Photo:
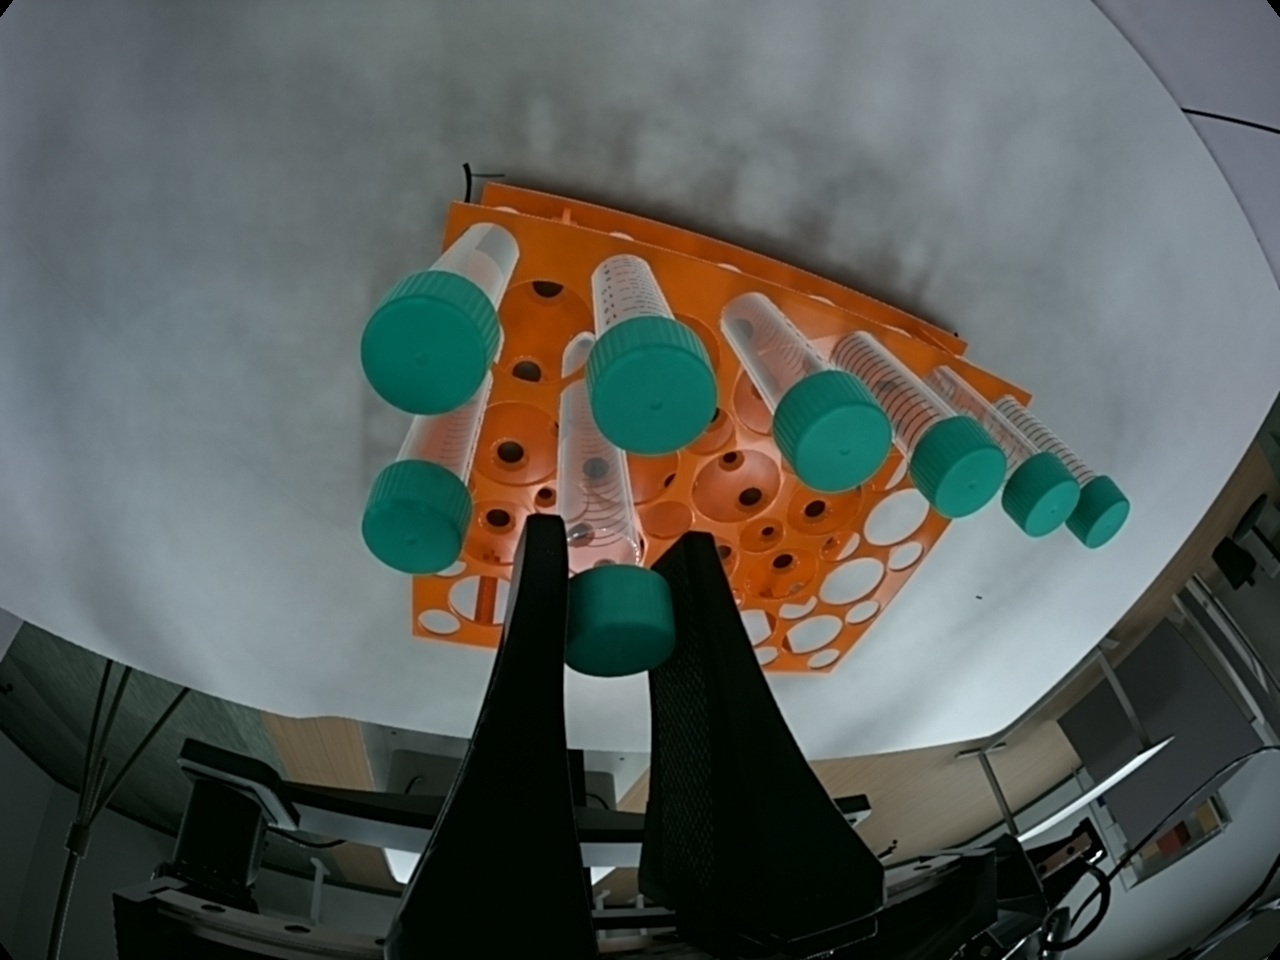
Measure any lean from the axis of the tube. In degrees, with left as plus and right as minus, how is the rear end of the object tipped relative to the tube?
-2°
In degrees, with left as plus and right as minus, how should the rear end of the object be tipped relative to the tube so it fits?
+2°
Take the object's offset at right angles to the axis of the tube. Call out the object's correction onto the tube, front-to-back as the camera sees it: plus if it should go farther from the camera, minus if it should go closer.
-1.5 mm
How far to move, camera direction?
1.5 mm toward the camera.
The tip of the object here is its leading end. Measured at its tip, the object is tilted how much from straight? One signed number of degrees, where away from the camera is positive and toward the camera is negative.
-6°
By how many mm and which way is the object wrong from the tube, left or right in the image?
2.0 mm right
